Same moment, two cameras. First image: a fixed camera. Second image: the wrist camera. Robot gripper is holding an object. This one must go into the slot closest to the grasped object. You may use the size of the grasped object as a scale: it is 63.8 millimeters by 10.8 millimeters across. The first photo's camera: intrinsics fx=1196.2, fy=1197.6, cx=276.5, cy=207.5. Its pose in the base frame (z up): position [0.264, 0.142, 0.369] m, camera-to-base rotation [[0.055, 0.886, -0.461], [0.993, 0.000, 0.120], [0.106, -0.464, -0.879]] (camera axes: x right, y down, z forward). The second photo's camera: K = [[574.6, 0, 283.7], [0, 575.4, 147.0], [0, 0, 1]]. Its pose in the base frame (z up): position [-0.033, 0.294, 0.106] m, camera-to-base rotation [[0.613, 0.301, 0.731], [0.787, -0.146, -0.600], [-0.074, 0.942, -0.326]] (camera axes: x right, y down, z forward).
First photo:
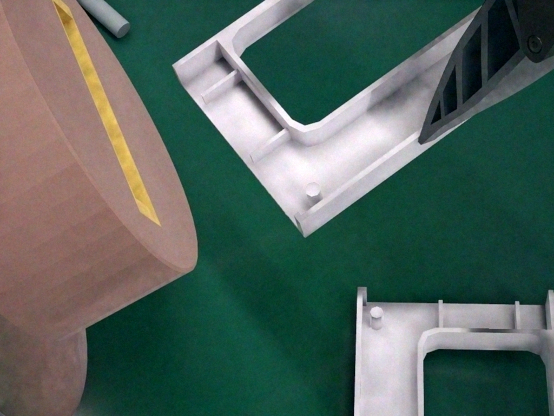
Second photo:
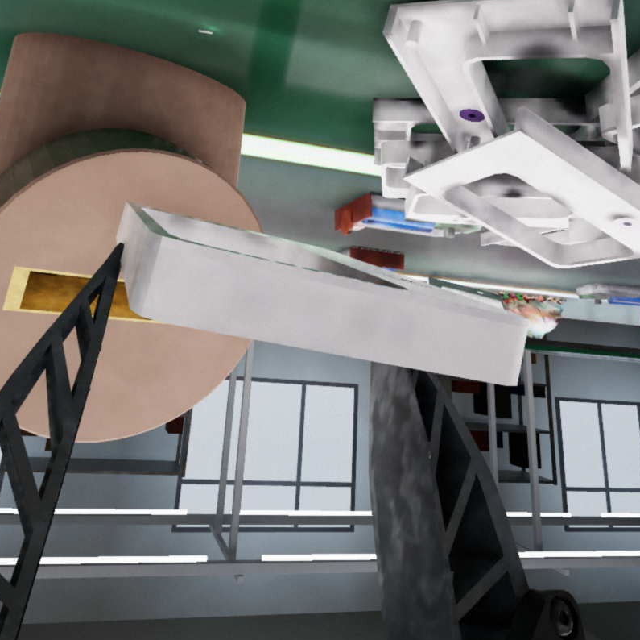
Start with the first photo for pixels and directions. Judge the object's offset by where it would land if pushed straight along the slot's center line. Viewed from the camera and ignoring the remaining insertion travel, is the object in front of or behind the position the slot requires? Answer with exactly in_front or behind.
behind
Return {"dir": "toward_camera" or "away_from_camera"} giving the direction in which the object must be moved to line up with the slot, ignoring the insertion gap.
{"dir": "toward_camera"}
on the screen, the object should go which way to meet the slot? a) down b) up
b
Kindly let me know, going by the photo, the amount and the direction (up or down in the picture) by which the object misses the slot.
Down, 29 mm
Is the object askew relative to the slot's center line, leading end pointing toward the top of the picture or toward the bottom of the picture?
down
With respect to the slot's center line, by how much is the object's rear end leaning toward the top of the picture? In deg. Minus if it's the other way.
6
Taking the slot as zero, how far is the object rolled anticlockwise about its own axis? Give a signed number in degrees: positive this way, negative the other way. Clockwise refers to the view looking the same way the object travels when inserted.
-1
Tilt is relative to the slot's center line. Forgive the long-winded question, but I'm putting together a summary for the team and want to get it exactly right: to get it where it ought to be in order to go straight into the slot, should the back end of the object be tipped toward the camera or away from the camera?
Toward
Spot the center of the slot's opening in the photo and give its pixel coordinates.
(102, 103)
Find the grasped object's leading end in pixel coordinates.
(236, 149)
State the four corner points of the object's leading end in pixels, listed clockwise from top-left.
(172, 65), (299, 222), (305, 237), (180, 83)
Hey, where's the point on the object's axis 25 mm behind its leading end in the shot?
(307, 99)
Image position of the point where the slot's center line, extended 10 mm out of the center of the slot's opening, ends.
(134, 85)
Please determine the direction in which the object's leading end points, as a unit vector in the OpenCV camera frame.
[-0.81, 0.58, -0.12]
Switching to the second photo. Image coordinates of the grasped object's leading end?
(226, 243)
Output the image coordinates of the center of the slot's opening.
(130, 300)
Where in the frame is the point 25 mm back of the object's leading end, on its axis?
(245, 254)
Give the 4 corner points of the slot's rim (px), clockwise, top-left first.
(30, 270), (224, 293), (214, 325), (19, 308)
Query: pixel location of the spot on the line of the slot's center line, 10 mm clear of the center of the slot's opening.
(136, 314)
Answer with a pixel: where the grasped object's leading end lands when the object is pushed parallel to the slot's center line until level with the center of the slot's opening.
(202, 220)
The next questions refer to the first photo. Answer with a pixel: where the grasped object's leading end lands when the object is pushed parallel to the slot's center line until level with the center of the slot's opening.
(167, 188)
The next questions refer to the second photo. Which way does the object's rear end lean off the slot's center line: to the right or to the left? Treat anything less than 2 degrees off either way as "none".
left
